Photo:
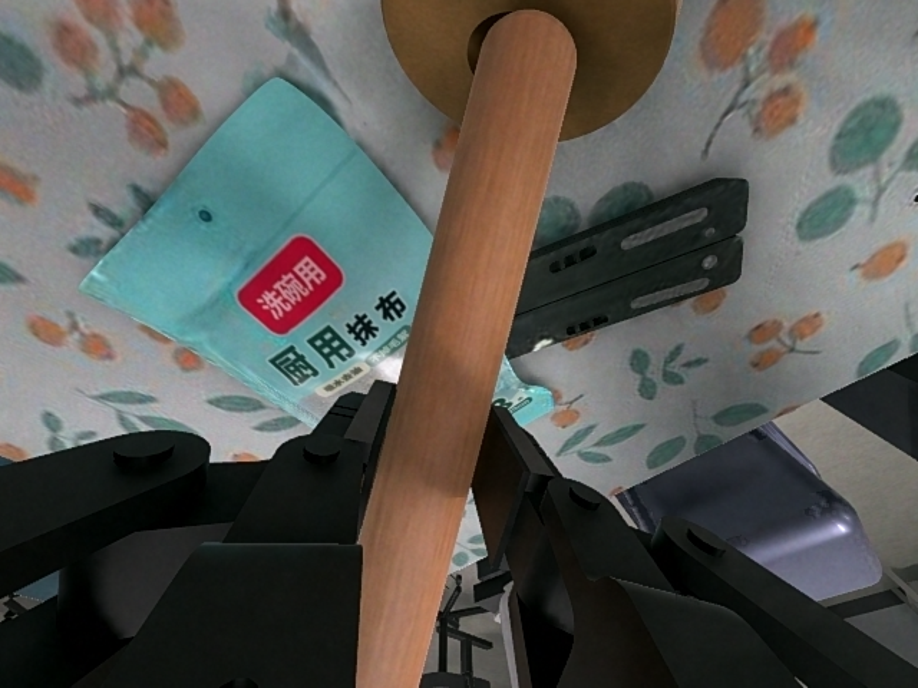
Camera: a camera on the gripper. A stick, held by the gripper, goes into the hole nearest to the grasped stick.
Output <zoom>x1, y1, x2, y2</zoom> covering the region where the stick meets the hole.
<zoom>280, 0, 740, 460</zoom>
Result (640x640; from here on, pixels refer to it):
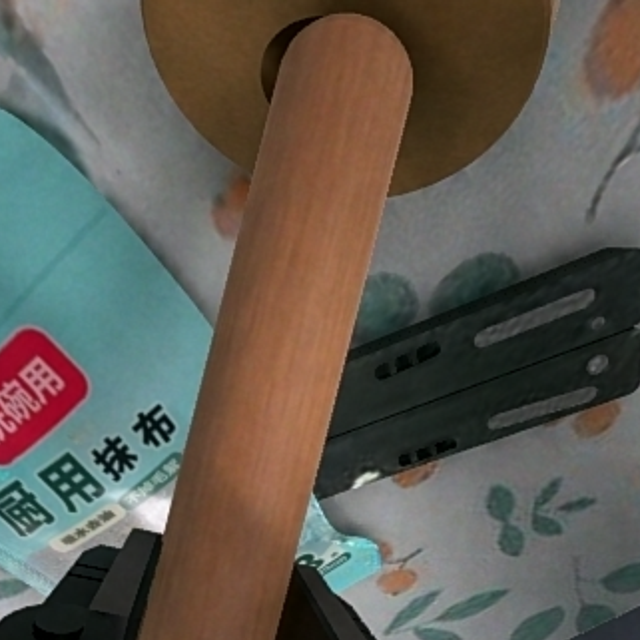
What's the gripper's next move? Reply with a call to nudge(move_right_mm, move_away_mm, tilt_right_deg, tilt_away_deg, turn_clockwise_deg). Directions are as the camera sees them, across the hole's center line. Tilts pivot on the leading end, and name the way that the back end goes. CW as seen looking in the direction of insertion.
nudge(-3.3, 6.4, 1, 3, 0)
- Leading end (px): x=347, y=77
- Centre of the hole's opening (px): x=327, y=87
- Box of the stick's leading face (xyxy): [285, 5, 413, 130]
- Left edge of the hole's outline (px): x=260, y=71
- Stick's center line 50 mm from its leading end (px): x=283, y=328
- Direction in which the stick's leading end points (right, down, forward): [0.24, -0.97, -0.04]
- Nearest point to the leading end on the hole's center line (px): x=325, y=99
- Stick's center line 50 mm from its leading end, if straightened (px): x=286, y=333
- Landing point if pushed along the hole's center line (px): x=350, y=64
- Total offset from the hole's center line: 7.2 mm
